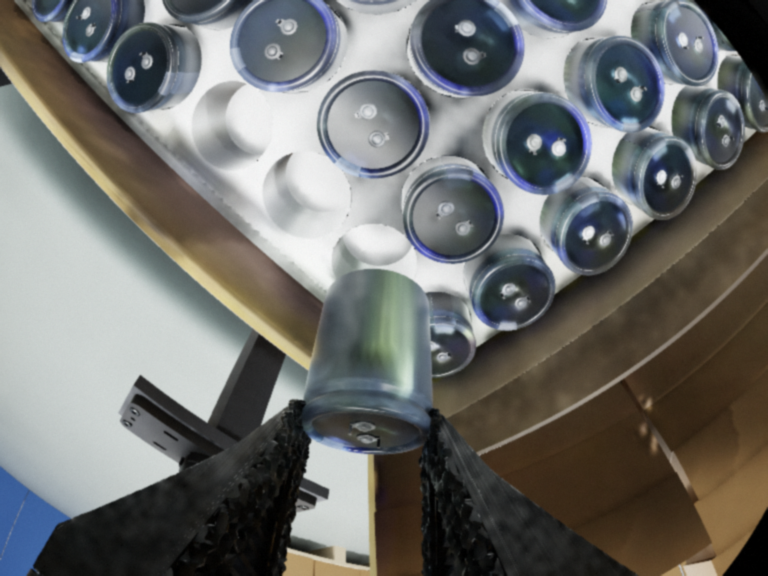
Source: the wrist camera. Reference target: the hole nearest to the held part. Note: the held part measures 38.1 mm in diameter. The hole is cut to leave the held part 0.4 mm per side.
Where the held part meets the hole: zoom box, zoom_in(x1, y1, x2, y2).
zoom_in(120, 110, 520, 510)
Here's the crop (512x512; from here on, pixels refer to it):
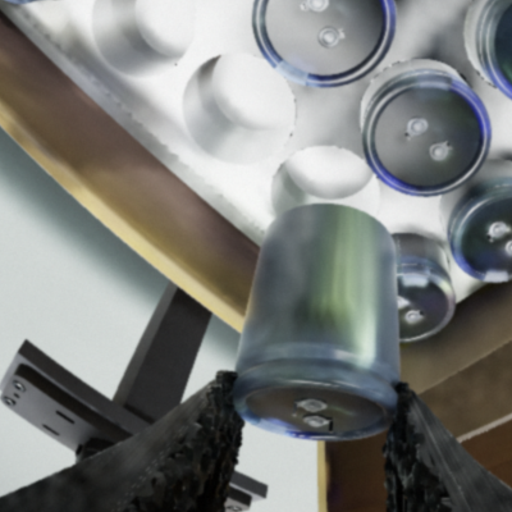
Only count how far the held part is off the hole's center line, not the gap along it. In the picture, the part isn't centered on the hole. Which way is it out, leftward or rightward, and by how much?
Rightward, 3 mm
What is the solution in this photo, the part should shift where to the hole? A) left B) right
A
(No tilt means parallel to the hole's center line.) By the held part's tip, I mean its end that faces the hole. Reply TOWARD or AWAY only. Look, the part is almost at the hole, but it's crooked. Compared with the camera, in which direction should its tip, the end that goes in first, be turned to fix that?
AWAY
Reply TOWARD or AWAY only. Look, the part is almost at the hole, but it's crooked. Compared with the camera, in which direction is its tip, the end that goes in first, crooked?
TOWARD
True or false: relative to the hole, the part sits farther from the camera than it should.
False
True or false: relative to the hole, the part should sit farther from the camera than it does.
True
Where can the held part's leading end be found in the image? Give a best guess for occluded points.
(328, 250)
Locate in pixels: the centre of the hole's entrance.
(325, 197)
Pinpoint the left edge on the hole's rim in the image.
(270, 190)
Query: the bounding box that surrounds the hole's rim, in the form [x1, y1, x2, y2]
[270, 146, 380, 243]
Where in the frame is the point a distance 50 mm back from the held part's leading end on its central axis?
(313, 417)
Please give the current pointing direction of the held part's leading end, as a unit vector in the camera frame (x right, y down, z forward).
[0.05, -0.71, 0.71]
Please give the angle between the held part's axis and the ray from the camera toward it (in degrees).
48°
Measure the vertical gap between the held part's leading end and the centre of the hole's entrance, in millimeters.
34 mm
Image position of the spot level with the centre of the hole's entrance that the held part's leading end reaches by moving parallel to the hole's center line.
(334, 193)
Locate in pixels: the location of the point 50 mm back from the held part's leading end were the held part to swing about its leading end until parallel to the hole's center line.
(313, 394)
